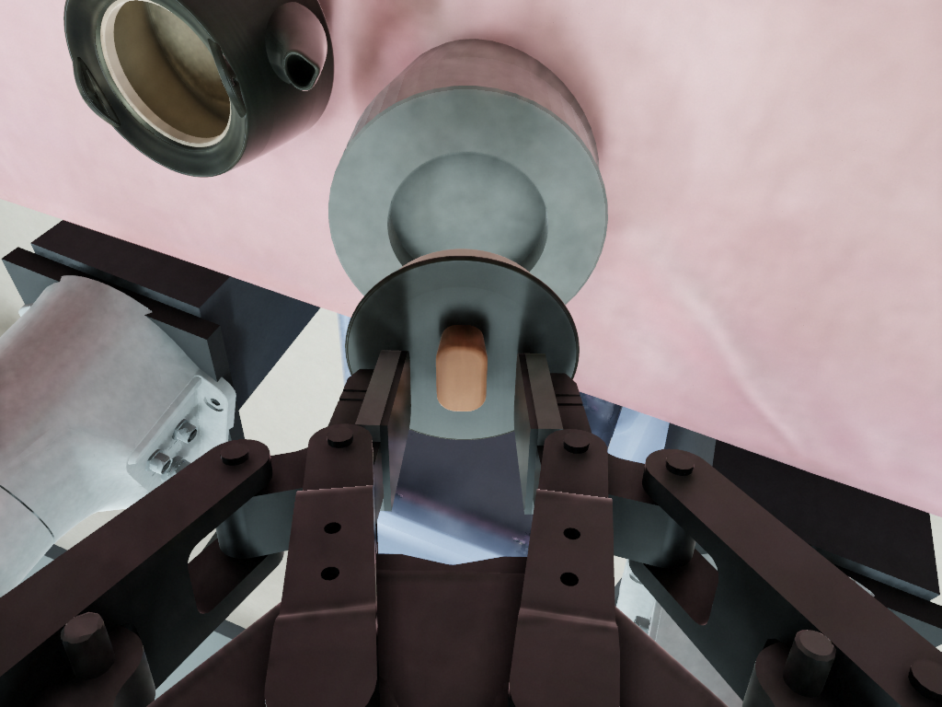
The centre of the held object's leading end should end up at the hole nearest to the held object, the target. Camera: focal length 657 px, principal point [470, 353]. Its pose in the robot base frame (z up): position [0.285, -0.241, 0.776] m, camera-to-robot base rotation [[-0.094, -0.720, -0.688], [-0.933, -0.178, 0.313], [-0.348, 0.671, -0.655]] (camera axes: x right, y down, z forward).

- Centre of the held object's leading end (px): [463, 327]
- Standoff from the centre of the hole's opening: 80 mm
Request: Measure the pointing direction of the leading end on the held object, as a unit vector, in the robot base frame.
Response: [-0.08, 0.35, -0.93]
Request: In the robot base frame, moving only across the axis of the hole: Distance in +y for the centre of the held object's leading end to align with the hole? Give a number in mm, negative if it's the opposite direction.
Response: 1
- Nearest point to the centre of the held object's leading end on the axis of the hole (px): [460, 363]
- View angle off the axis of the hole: 28°
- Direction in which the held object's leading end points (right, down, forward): [0.01, -0.63, 0.78]
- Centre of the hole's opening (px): [467, 230]
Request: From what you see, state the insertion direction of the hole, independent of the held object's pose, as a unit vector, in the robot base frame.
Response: [-0.09, 0.34, -0.94]
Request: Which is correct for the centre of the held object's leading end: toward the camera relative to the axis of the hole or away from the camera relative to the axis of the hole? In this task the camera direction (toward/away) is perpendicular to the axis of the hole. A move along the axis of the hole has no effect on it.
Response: Toward
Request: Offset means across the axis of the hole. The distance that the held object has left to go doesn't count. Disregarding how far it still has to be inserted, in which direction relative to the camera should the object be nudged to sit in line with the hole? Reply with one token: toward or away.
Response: away
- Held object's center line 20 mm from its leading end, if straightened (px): [460, 375]
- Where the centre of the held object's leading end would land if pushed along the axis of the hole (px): [469, 199]
